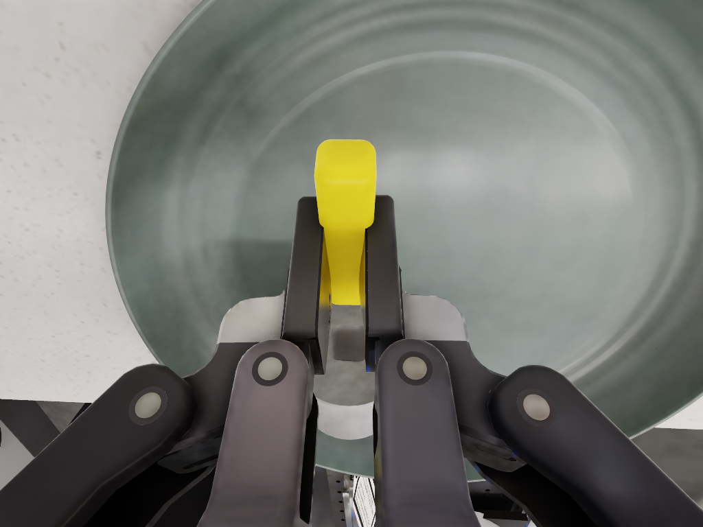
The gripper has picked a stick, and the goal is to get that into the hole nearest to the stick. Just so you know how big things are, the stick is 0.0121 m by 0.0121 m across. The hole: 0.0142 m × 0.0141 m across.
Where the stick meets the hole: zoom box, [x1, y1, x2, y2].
[190, 160, 460, 430]
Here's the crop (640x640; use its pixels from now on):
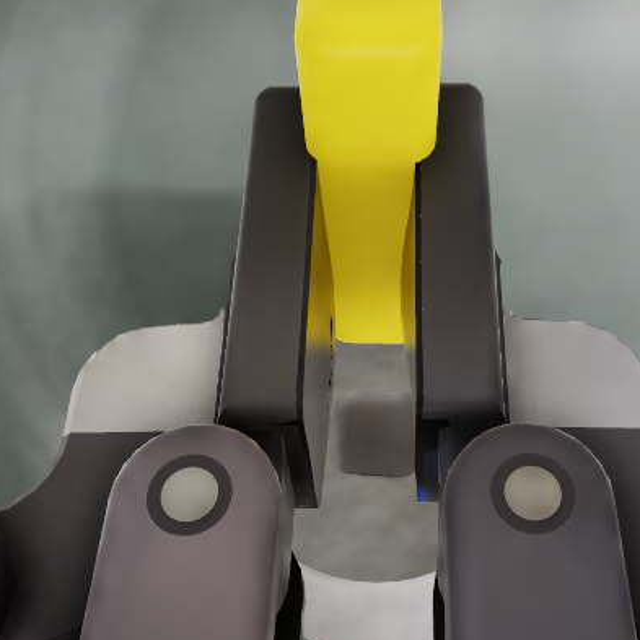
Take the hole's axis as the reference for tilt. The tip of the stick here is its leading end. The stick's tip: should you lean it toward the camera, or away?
toward
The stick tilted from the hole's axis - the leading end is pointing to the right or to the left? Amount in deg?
Right, 0.1 deg
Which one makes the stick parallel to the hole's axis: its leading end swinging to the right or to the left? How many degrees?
Left, 0.1 deg
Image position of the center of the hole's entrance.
[377, 432]
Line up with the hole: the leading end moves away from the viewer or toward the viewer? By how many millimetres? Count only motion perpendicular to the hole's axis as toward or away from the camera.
Toward, 2.5 mm
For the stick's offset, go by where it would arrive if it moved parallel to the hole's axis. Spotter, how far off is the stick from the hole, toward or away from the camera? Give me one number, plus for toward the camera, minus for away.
-2.5 mm
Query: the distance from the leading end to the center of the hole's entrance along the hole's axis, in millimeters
30.0 mm
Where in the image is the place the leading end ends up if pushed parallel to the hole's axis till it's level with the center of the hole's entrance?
[377, 417]
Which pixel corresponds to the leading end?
[375, 309]
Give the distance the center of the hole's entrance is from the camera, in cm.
14.3 cm
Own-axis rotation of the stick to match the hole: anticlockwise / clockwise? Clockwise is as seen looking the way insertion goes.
Clockwise
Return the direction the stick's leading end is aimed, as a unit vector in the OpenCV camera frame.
[0.00, 0.56, 0.83]
